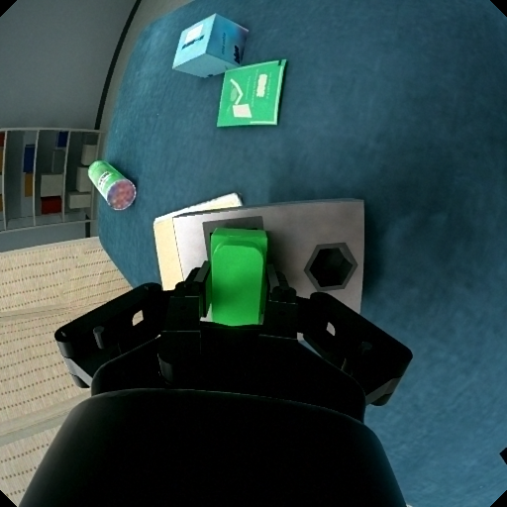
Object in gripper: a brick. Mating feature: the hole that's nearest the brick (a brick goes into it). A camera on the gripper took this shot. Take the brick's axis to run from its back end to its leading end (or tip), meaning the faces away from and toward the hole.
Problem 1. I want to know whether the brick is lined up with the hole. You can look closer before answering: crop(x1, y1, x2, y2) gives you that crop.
crop(150, 220, 310, 380)
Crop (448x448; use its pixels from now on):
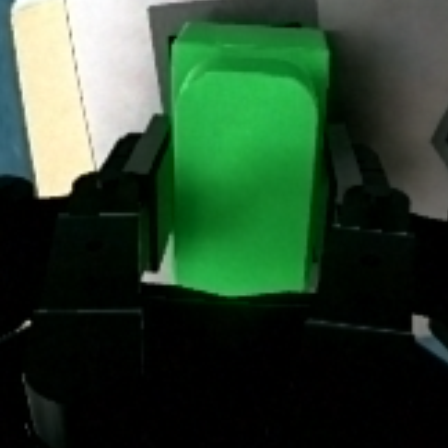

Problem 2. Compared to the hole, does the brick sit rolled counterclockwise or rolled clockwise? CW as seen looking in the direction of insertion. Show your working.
Across its leading end, its midline runs from [183, 149] to [312, 156]
Matched to the hole, that would run from [184, 159] to [312, 146]
So it's rolled about 9° clockwise
Final answer: clockwise

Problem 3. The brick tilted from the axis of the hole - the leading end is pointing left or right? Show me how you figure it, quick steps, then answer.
Leading end at [248, 153]
30 mm back along its center line: [243, 206]
If it were straight, that would be at [232, 205]
The difference has a component of 10.6 px right
At about 4.9 px/mm, that's 10.6 / 4.9 = 2.2 mm
Its back end leans asin(2.2 / 30) = 4° that way, so its leading end points left
Final answer: left

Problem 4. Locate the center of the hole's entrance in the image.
[249, 155]

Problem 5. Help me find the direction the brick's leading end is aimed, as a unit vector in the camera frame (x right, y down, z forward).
[-0.03, -0.28, 0.96]

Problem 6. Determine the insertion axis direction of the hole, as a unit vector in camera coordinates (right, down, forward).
[0.05, -0.27, 0.96]

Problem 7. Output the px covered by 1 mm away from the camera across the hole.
3.7

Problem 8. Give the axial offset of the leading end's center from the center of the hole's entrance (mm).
3.2 mm

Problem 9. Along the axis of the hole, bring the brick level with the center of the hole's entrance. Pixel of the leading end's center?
[249, 148]
